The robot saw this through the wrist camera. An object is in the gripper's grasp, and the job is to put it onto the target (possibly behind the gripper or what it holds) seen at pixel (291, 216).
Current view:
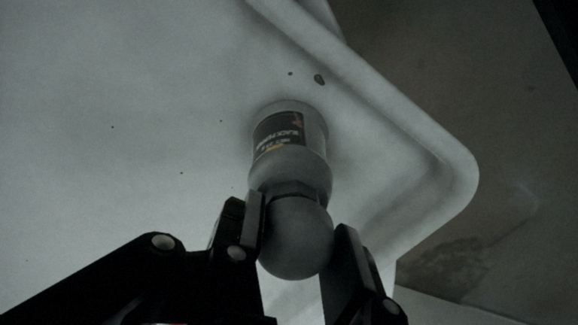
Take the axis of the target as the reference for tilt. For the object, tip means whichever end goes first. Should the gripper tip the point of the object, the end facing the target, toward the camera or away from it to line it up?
Toward the camera
